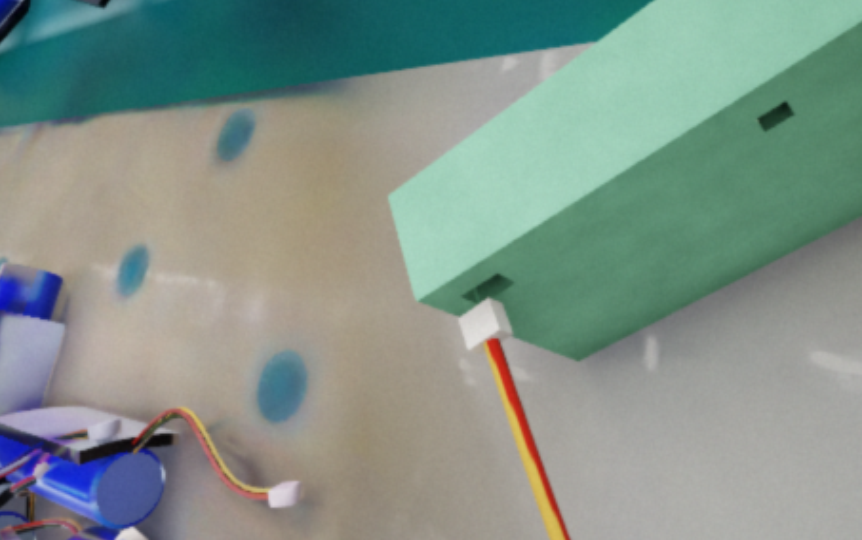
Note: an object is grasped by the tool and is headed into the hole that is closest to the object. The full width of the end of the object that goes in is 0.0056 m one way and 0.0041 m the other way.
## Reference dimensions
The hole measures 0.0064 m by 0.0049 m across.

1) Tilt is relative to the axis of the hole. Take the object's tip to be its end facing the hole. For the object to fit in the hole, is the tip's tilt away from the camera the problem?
Yes
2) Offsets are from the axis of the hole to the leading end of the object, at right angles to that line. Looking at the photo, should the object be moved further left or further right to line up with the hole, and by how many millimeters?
Further right, 1.8 mm
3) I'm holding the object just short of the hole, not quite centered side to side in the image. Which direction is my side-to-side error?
Leftward.
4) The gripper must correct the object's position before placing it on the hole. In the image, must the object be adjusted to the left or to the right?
To the right
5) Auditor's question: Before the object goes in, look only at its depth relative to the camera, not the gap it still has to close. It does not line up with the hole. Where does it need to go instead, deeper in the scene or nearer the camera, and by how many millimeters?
Nearer the camera, 2.5 mm
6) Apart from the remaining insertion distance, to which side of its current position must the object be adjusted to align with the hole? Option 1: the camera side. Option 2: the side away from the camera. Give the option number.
1
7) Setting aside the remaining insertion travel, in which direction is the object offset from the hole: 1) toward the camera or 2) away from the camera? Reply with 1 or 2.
2
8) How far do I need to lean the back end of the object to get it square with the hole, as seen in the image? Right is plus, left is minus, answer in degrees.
2°
